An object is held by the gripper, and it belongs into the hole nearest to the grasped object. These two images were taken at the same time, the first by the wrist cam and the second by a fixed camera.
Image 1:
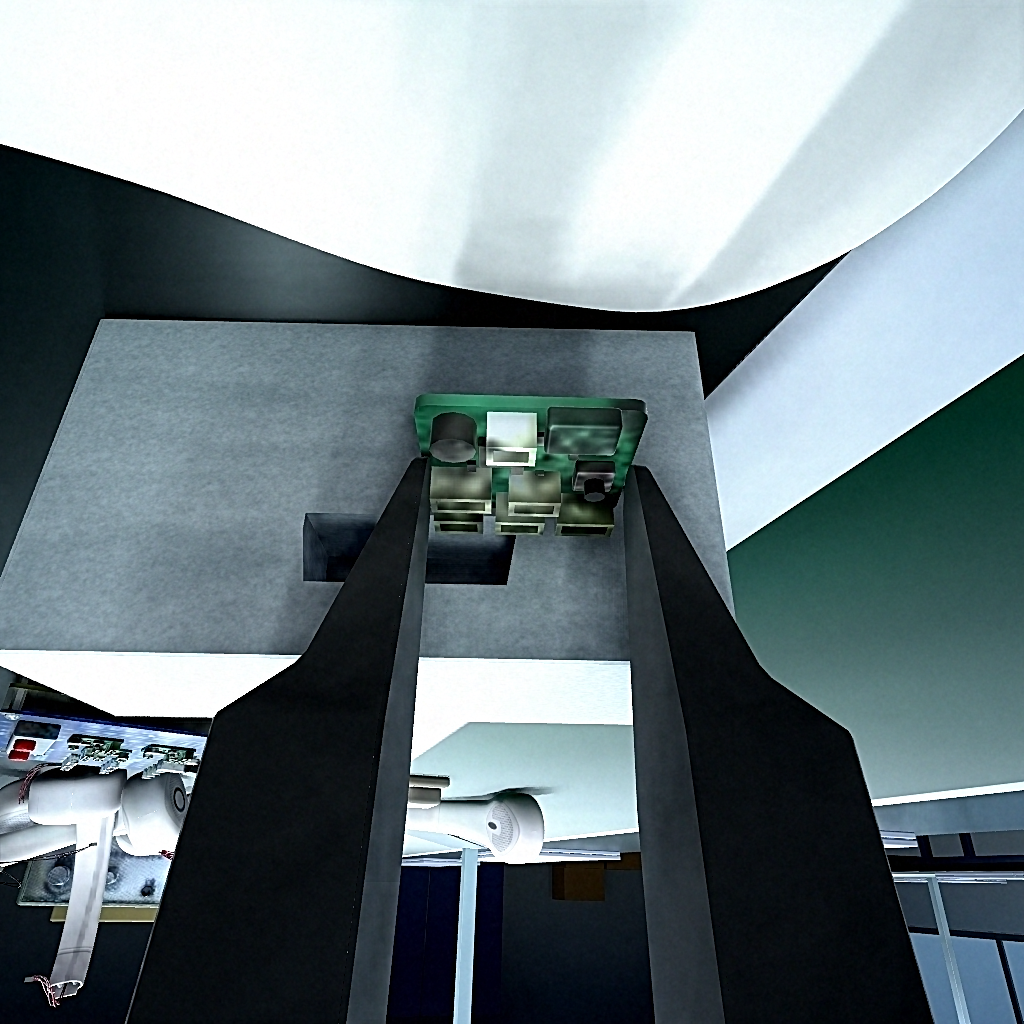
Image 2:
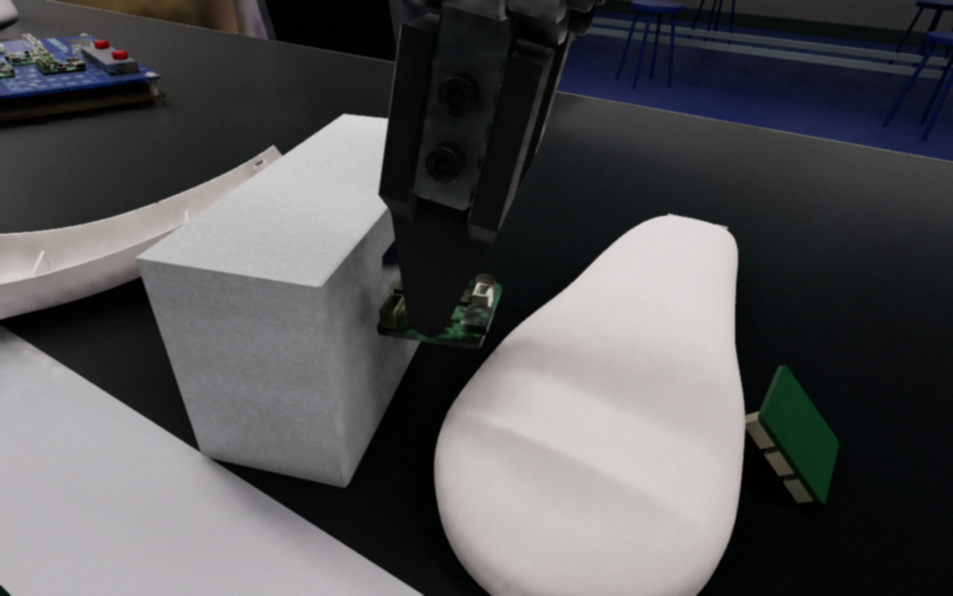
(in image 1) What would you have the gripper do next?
Swing the object's tail end 2.0° farther from the camera, pivoting on its leading end. Move the object 15.2 mm left. Then slide it straight in.

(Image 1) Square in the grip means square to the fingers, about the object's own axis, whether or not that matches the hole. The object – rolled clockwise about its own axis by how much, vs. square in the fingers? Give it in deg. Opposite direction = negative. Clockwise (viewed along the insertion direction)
-0.8
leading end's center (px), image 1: x=522, y=518
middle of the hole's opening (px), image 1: x=408, y=548
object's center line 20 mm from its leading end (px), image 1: x=531, y=435
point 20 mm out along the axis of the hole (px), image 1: x=386, y=468
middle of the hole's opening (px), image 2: x=401, y=248
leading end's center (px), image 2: x=394, y=293
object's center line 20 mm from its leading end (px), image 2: x=479, y=305
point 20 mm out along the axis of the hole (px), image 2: x=480, y=260
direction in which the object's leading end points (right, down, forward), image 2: [-0.97, -0.13, 0.20]
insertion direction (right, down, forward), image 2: [-0.97, -0.15, 0.17]
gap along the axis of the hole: 3.1 mm
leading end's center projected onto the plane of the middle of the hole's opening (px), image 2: x=381, y=291
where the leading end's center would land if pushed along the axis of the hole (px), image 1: x=521, y=529

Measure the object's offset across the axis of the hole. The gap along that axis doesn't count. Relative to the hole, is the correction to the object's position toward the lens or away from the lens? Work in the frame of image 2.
Away from the lens

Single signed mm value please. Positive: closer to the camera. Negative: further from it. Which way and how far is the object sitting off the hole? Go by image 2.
10.9
